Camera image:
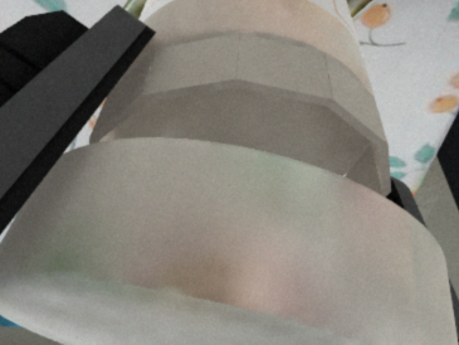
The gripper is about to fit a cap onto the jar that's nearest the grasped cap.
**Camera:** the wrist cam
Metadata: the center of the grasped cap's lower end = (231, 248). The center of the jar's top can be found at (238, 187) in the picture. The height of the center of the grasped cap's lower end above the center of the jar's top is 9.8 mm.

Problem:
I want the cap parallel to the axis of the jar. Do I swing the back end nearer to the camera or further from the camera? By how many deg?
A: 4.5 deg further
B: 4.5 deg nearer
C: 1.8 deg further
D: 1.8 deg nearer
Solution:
B
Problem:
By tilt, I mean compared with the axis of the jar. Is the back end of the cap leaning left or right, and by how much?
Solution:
Left, 8.0°
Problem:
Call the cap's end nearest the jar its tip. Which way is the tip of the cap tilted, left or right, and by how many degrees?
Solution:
Right, 8.0 degrees
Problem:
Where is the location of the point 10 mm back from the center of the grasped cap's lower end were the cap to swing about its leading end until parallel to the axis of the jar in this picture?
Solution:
(226, 334)
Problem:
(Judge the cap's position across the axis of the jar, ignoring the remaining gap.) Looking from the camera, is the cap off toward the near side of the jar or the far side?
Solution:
Near side
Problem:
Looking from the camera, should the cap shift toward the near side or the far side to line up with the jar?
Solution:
Far side
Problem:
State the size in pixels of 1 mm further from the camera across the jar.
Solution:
3.3
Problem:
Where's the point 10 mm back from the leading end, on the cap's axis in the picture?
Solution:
(214, 334)
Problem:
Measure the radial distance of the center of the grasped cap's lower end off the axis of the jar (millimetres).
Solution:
0.8 mm
